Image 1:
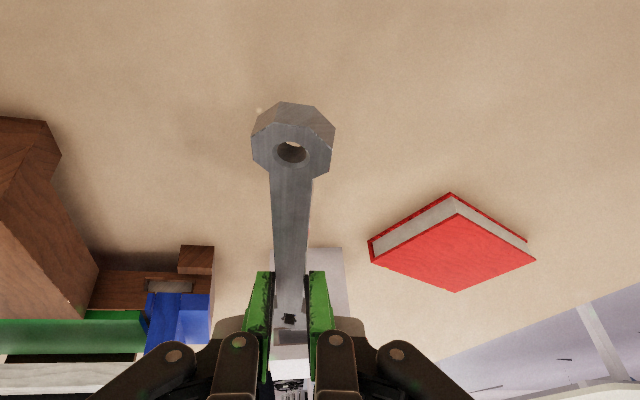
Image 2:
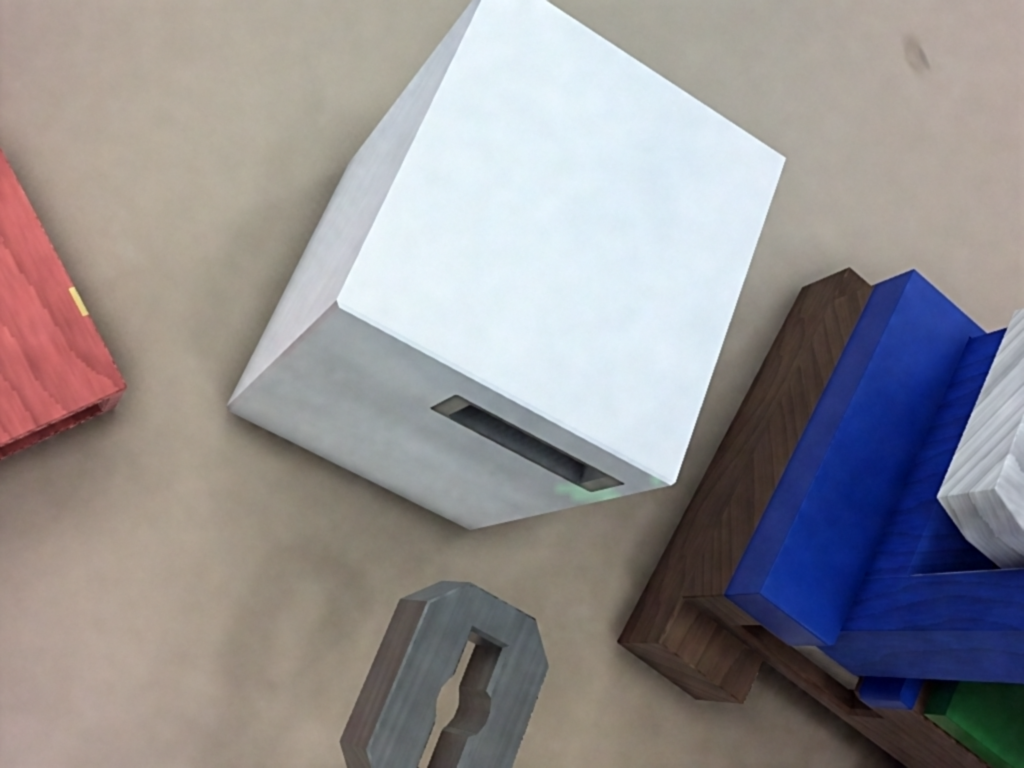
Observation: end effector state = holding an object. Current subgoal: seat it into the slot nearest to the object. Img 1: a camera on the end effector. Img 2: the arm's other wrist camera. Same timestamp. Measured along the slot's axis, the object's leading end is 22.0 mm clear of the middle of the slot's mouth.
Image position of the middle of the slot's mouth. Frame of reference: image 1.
(296, 335)
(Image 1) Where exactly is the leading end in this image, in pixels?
(290, 321)
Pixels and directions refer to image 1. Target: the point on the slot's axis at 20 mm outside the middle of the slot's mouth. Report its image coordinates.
(296, 325)
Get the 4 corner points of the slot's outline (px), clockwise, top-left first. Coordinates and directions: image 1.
(277, 329), (314, 327), (315, 341), (277, 344)
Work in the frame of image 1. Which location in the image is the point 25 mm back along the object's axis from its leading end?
(290, 306)
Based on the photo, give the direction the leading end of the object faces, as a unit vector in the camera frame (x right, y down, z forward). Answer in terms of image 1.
[-0.07, 0.59, 0.81]
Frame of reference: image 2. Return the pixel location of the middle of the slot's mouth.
(526, 445)
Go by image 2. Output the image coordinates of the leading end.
(488, 599)
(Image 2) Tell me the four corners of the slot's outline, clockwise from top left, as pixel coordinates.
(447, 415), (470, 404), (606, 476), (578, 483)
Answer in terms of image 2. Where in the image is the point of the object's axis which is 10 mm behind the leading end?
(461, 667)
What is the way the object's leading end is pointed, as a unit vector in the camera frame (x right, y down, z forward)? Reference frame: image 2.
[0.36, -0.86, 0.37]
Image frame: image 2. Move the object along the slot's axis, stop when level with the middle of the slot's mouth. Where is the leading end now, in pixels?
(543, 458)
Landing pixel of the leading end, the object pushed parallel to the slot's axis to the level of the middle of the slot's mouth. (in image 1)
(290, 333)
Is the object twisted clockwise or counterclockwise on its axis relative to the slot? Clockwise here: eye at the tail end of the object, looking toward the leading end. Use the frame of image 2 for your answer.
Clockwise
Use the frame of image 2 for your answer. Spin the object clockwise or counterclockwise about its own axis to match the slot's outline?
Counterclockwise
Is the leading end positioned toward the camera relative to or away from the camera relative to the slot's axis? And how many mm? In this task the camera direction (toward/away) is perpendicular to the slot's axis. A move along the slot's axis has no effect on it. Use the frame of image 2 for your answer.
2.9 mm away
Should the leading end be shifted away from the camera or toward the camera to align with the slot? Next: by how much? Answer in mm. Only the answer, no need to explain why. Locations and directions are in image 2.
2.9 mm toward
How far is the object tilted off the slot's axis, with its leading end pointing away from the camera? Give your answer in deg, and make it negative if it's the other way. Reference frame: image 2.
1
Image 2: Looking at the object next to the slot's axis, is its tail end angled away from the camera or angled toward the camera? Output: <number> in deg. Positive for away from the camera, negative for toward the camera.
-1
